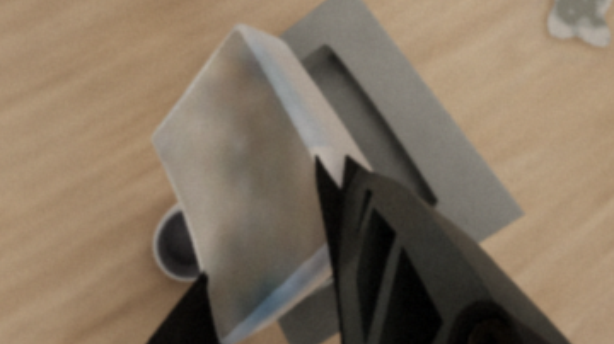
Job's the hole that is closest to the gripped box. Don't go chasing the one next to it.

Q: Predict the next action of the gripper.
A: Tilt the gripped box's tail end 5° toward the bottom of the picture and 15° to the near side, pivoting on its leading end. Twist it 3° clockwise, as seen from its tail end. Move the gripped box 5 mm to the near side. Then push it straight in.

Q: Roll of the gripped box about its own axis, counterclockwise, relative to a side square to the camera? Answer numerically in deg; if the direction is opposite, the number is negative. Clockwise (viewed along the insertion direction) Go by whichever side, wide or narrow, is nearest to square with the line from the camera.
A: 34
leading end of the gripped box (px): [278, 171]
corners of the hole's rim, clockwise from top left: [213, 126], [328, 39], [446, 207], [307, 298]
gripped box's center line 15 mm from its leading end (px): [243, 172]
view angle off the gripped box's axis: 37°
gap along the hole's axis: 24 mm
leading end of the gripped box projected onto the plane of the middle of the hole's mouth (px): [304, 166]
